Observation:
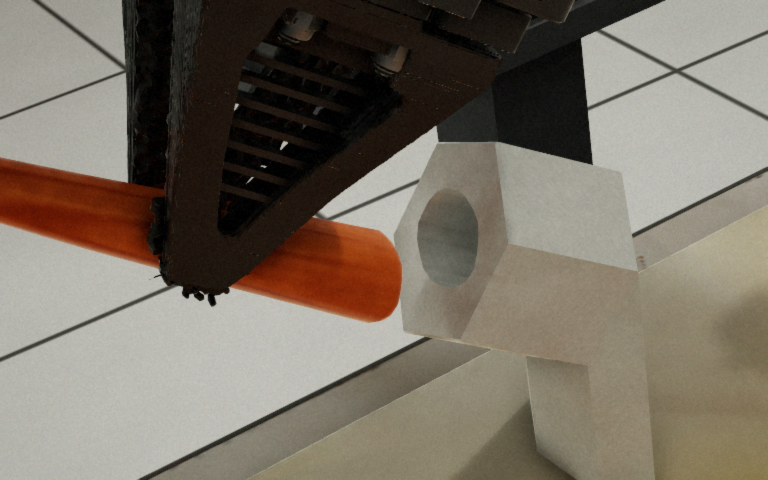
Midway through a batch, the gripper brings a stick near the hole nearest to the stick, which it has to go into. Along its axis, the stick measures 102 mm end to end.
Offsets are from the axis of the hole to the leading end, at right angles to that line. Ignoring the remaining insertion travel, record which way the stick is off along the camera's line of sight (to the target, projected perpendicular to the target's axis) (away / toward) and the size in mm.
Toward, 3.2 mm
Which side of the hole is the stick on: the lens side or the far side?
the lens side
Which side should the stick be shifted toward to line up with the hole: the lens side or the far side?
the far side
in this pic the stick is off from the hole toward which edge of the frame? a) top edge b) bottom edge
b
